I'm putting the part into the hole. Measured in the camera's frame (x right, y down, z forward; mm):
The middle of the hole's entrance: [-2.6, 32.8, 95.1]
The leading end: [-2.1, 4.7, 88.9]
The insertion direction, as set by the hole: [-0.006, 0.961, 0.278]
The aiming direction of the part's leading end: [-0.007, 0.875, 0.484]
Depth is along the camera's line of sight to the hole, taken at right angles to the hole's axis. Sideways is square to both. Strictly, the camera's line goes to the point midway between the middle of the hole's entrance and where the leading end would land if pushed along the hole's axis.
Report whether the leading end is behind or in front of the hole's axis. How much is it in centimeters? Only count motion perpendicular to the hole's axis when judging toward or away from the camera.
Behind, 0.18 cm
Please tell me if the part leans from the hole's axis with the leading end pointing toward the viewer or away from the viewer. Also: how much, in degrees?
Away, 13 degrees
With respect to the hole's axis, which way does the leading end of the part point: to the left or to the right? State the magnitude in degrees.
0 degrees
